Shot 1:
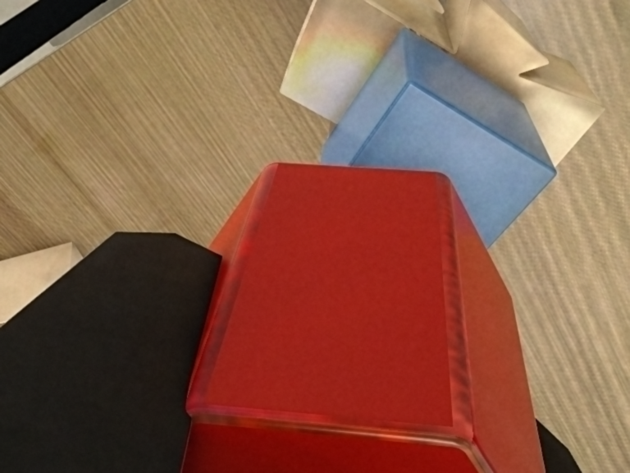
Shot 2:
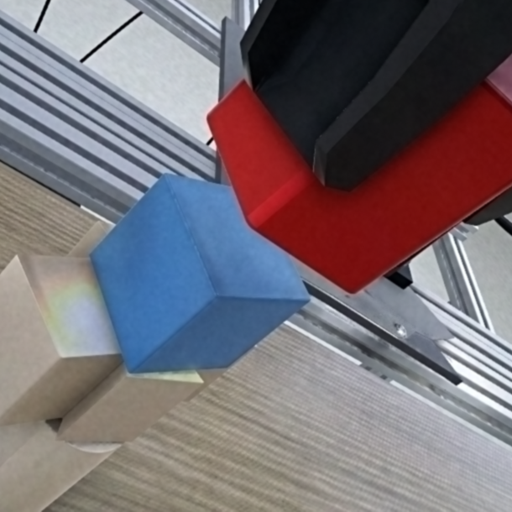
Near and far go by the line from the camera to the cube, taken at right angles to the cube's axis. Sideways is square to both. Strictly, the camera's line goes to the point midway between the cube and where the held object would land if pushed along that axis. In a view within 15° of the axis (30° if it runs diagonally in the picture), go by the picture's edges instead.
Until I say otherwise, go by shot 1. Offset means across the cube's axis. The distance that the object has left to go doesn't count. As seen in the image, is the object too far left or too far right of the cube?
Too far left
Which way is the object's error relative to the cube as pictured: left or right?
Left
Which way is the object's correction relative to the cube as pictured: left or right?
Right
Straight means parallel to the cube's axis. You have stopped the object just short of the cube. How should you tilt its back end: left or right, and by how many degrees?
Right, 2°
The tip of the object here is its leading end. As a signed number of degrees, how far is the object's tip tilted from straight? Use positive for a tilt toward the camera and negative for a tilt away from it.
+2°
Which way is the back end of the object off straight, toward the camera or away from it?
Away from the camera, by 2°.
